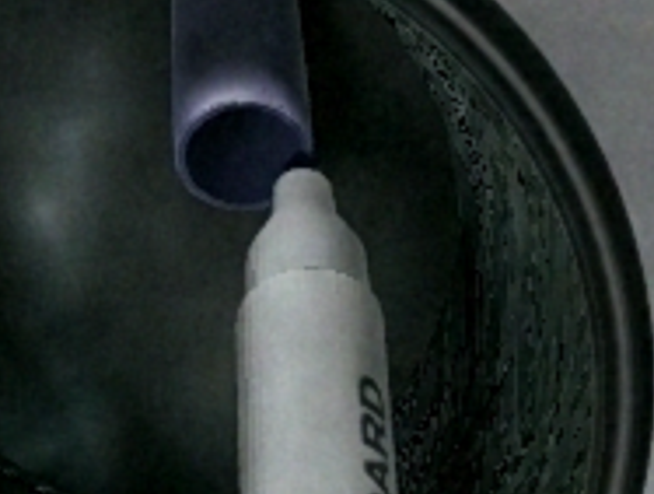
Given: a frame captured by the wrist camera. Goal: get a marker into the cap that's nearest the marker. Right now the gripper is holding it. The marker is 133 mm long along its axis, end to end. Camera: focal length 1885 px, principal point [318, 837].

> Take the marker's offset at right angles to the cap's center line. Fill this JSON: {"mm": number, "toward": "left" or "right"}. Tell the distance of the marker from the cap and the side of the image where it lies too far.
{"mm": 6, "toward": "right"}
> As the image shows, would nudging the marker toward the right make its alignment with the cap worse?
Yes
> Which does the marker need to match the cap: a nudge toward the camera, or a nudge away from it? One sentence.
It needs a nudge away from the camera.
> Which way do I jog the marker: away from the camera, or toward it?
away
